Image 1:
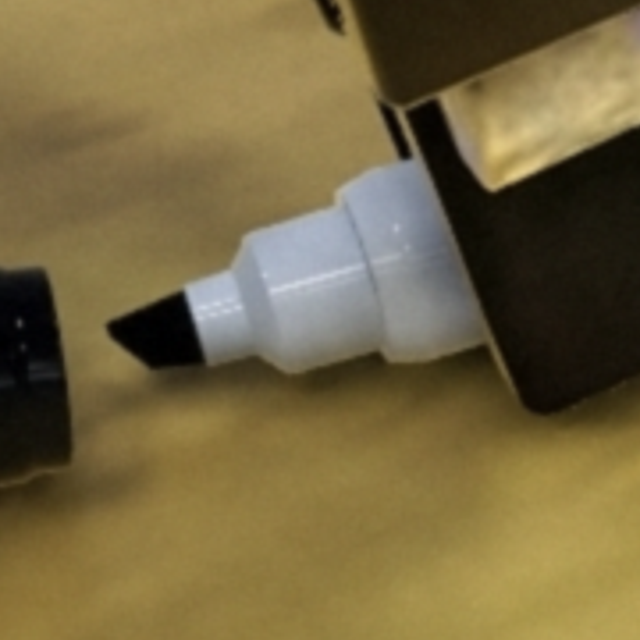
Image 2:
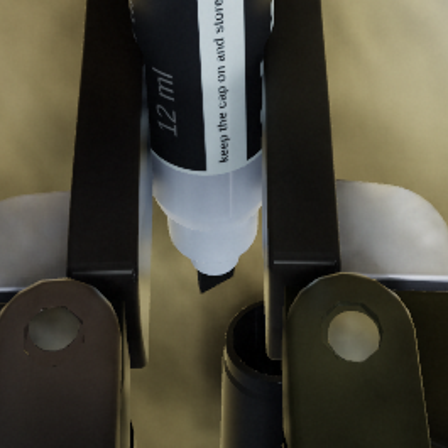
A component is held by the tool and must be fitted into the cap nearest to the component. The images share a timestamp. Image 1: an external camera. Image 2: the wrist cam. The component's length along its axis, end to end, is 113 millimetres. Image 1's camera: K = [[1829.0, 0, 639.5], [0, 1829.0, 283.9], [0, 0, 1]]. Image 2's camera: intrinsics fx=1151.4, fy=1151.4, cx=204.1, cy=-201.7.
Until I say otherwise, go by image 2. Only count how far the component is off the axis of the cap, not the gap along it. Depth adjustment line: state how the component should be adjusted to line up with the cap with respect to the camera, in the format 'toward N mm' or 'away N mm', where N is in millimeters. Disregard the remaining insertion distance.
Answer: toward 5 mm

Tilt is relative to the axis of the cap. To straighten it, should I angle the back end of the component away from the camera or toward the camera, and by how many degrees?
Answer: Away from the camera, 11 degrees

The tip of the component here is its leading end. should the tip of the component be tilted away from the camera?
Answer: no

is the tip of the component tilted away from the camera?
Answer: yes

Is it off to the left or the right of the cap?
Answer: left

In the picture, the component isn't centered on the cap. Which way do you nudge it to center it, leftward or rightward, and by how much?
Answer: Rightward, 9 mm

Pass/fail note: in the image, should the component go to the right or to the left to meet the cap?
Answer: To the right
